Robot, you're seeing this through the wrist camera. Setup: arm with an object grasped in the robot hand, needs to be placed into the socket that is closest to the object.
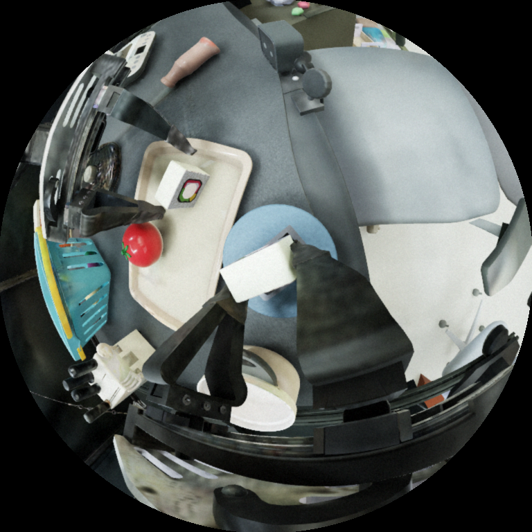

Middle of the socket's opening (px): (276, 265)
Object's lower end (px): (272, 259)
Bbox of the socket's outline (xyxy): [243, 231, 312, 296]
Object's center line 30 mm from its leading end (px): (257, 273)
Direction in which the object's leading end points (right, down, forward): [0.30, -0.27, 0.91]
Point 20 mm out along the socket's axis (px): (269, 274)
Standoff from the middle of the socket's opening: 6 mm
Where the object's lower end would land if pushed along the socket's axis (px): (274, 257)

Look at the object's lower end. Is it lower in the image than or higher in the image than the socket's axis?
Higher

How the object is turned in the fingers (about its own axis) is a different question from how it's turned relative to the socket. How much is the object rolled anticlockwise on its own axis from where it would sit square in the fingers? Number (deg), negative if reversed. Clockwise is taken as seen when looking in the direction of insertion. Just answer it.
-1

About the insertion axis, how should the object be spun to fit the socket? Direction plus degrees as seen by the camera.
CCW 15°

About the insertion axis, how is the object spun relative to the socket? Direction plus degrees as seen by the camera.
CW 15°

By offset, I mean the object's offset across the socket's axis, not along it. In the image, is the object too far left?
Yes

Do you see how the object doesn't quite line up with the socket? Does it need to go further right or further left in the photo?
It needs to go further right.

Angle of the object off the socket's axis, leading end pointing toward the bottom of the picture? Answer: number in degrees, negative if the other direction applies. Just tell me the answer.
0

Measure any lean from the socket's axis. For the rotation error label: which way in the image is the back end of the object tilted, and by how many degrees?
Left, 3°

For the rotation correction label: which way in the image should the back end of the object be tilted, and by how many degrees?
Right, 3°
